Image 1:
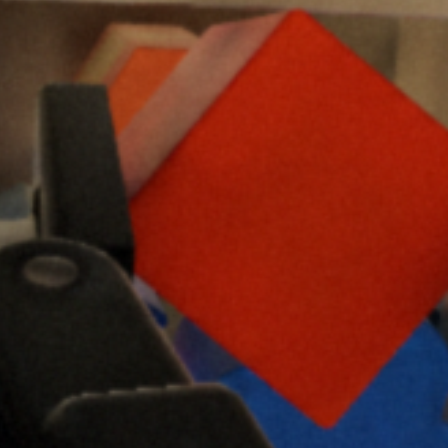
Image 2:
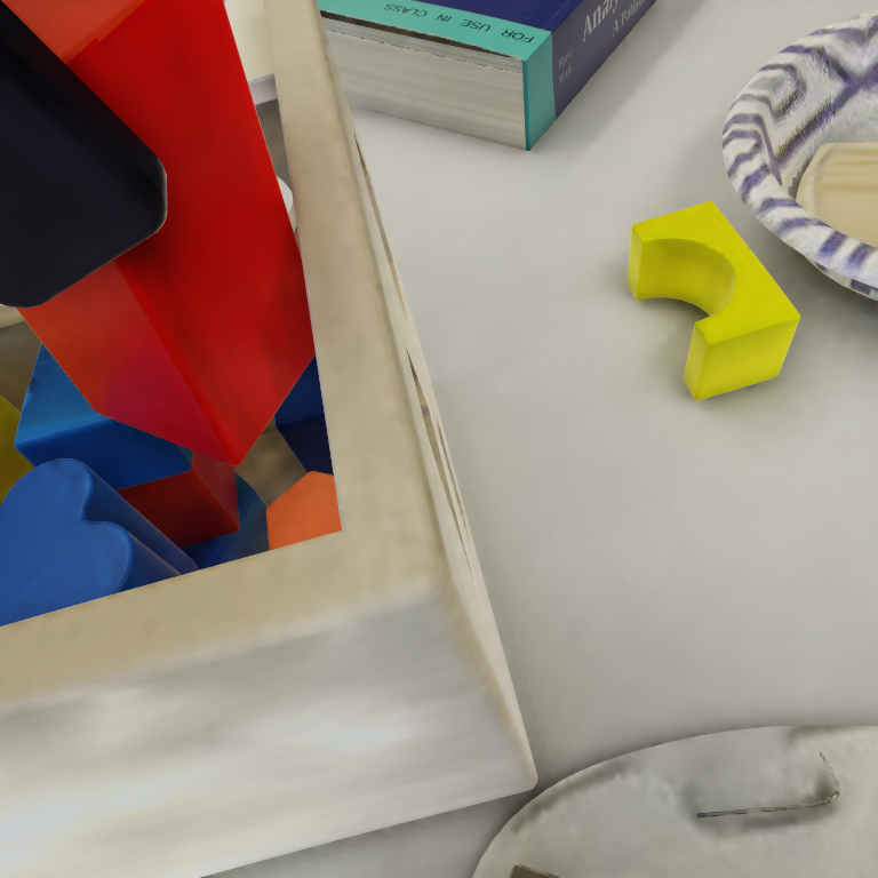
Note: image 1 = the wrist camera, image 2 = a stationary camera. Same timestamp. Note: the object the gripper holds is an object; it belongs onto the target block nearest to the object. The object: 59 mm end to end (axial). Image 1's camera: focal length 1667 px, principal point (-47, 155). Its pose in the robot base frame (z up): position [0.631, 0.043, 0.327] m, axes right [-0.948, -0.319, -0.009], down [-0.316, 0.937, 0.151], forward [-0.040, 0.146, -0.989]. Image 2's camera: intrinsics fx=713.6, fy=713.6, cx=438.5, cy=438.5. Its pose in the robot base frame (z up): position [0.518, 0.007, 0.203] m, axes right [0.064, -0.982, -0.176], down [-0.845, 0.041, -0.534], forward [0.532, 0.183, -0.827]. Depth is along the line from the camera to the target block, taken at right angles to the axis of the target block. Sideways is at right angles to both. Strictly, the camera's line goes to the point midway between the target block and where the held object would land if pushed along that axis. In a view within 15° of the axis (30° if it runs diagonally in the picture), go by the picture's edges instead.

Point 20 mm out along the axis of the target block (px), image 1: (192, 142)
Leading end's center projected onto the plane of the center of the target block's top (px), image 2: (317, 517)
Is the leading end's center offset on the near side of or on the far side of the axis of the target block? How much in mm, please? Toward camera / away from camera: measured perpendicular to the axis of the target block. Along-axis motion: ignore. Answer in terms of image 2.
0.2 mm to the far side
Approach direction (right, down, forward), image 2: [0.18, 0.53, 0.83]
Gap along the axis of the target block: 54.3 mm
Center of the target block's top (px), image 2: (316, 518)
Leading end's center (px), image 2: (214, 375)
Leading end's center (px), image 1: (226, 179)
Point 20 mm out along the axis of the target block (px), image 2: (286, 476)
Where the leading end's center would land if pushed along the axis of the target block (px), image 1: (174, 123)
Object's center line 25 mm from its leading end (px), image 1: (259, 193)
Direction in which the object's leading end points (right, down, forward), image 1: [0.01, -0.05, 1.00]
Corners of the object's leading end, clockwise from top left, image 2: (194, 296), (332, 338), (239, 470), (92, 413)
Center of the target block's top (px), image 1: (175, 124)
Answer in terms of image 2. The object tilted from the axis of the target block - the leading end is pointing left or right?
Left
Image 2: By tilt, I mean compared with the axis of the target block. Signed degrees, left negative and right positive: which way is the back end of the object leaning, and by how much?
+5.5°
